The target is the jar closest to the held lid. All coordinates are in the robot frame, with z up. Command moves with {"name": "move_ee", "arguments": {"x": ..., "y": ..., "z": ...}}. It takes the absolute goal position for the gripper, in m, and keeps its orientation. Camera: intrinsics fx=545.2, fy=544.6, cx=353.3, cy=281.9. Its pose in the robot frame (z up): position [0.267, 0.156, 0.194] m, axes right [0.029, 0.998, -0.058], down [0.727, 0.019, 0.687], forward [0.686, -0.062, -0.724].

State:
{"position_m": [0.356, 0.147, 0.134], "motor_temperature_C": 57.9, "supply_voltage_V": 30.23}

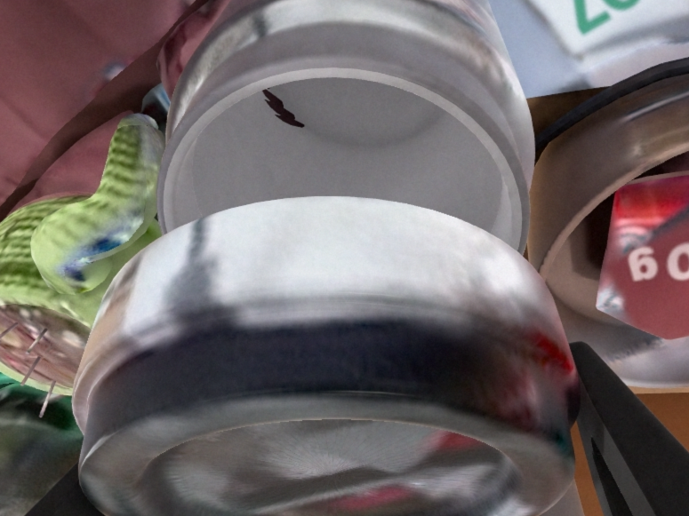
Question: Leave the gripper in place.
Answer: {"name": "move_ee", "arguments": {"x": 0.356, "y": 0.147, "z": 0.134}}
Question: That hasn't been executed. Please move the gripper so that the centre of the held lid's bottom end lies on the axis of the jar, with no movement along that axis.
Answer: {"name": "move_ee", "arguments": {"x": 0.348, "y": 0.147, "z": 0.134}}
